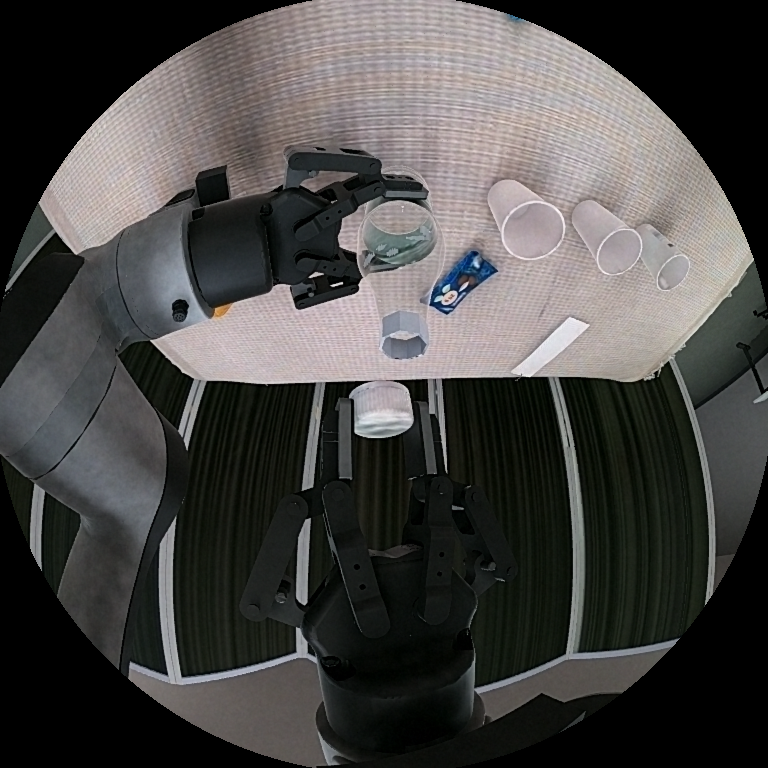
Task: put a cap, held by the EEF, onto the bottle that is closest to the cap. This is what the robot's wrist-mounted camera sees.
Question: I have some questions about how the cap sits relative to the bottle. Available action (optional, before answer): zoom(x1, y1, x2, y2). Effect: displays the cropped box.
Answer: zoom(290, 300, 460, 470)
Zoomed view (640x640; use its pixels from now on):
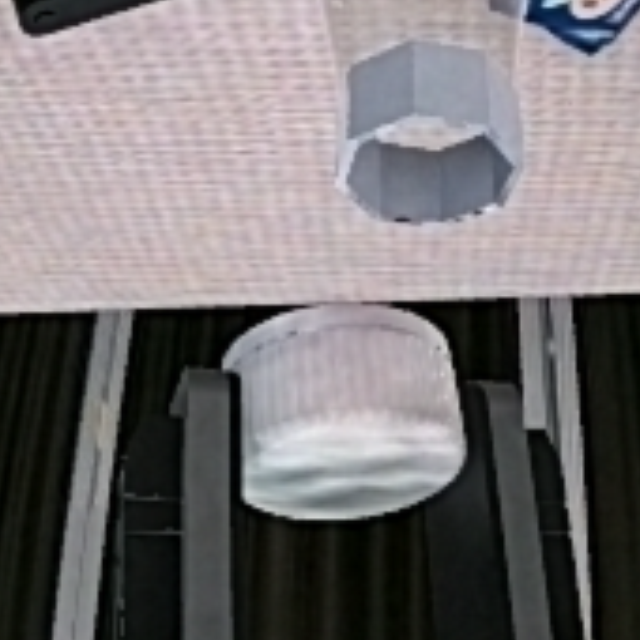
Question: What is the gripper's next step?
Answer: Swing the cap's rear end 7.0° left and 4.5° away from the camera, pivoting on its leading end. Shift the cap 12.5 mm right and 14.8 mm toward the camera. Then push it straight on.
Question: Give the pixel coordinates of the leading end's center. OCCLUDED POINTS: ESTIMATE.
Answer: (335, 366)
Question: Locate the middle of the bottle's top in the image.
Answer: (428, 175)
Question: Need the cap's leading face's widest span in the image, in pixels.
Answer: 227 px
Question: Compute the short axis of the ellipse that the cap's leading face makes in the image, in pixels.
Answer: 115 px
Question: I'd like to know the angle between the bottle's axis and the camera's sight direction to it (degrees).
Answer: 53.5°
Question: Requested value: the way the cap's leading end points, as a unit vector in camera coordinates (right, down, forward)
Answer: [-0.10, -0.83, 0.54]
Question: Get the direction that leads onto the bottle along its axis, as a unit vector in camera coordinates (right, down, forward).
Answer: [0.02, -0.88, 0.48]
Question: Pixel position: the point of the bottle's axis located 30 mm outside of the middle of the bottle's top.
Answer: (432, 375)
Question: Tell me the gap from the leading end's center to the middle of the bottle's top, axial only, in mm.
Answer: 21.8 mm
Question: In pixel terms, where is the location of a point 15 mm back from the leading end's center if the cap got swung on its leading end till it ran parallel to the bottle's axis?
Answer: (332, 468)
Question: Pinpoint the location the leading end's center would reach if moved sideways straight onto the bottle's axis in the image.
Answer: (431, 316)
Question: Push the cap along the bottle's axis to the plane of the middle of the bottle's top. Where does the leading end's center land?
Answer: (340, 233)
